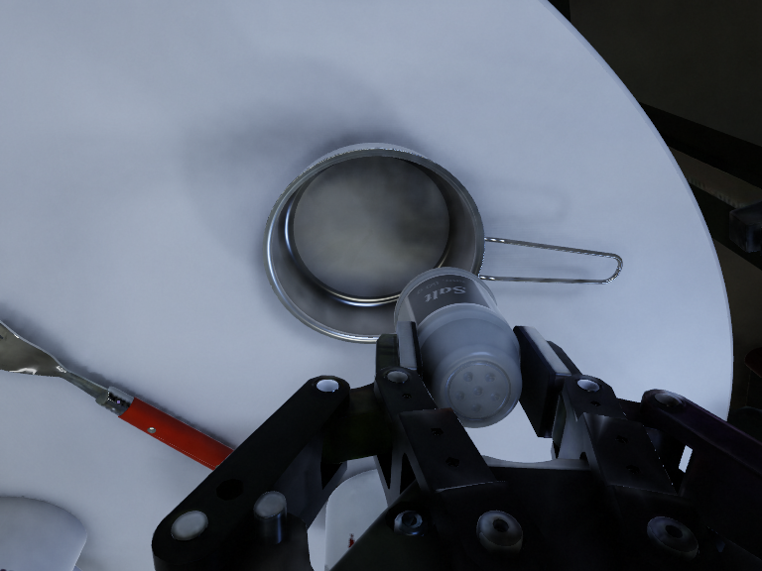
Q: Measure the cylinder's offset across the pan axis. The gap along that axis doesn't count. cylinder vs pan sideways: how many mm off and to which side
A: 24.5 mm, right

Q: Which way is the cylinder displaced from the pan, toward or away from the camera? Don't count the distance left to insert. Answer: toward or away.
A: away

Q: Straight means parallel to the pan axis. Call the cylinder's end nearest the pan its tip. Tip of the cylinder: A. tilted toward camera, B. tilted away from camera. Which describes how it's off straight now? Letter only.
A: B

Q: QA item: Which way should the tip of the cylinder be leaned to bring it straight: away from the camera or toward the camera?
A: The tip should be leaned 19° toward the camera.

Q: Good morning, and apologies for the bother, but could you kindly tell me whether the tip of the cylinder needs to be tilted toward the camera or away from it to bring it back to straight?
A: Toward
